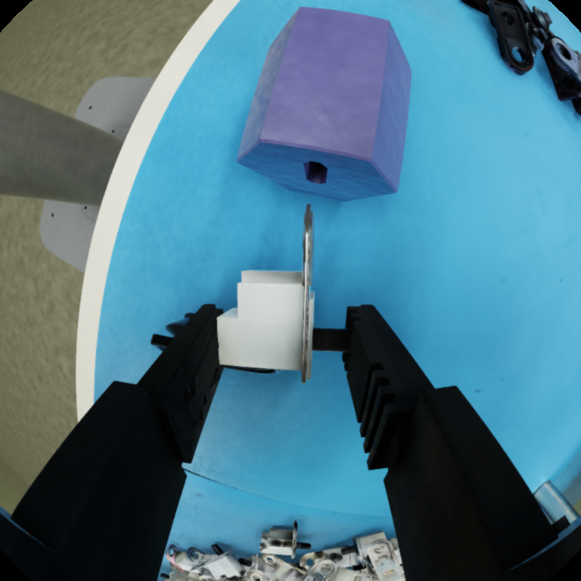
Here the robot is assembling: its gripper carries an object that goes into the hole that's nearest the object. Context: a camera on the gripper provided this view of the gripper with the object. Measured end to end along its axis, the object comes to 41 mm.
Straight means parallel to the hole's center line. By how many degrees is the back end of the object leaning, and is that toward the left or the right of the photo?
11°, toward the right.
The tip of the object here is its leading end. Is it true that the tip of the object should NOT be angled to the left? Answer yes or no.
yes
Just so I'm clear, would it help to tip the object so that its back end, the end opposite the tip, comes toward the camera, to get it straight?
No
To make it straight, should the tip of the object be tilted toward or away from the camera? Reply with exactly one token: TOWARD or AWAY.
TOWARD
